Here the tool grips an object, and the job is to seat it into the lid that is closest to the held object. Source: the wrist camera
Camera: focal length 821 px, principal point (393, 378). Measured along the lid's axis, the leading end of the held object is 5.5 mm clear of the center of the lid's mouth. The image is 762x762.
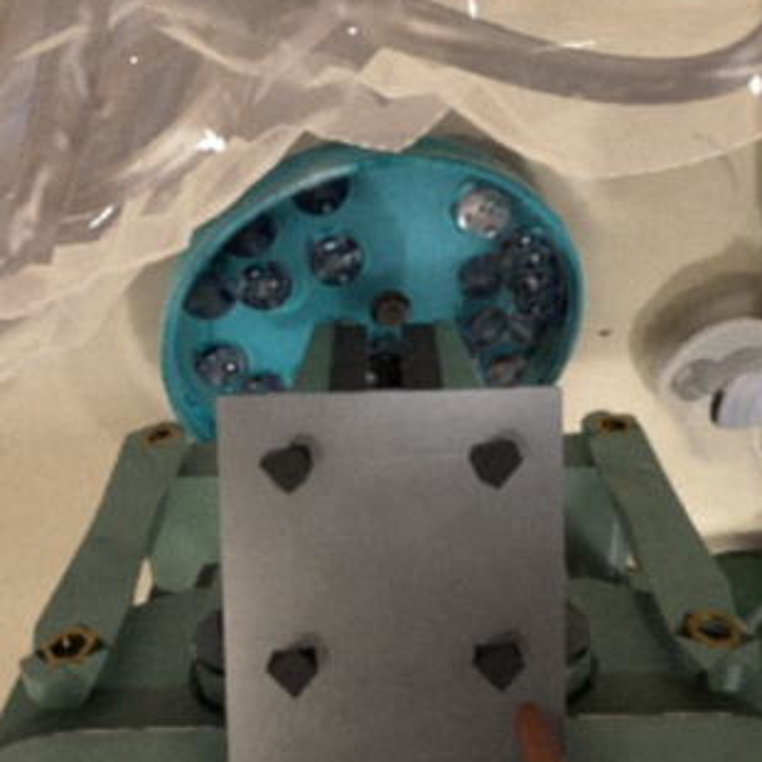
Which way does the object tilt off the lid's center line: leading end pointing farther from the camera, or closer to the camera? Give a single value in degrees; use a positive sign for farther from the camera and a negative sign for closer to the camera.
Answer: 12.7
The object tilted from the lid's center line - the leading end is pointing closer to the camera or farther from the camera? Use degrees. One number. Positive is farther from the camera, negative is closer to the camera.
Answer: 12.7
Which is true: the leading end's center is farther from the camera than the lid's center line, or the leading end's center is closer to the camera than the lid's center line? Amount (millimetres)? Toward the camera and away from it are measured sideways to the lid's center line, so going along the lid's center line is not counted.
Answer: farther, 0.1 mm
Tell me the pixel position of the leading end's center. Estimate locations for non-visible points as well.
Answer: (384, 373)
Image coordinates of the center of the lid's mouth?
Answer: (383, 356)
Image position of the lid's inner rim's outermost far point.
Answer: (425, 478)
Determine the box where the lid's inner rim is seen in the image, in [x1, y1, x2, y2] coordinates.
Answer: [170, 168, 578, 492]
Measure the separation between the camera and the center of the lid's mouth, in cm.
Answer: 19.6 cm
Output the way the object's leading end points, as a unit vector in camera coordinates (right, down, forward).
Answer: [-0.03, -0.54, 0.84]
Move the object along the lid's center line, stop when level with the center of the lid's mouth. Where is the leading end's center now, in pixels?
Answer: (379, 357)
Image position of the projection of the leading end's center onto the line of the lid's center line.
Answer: (388, 371)
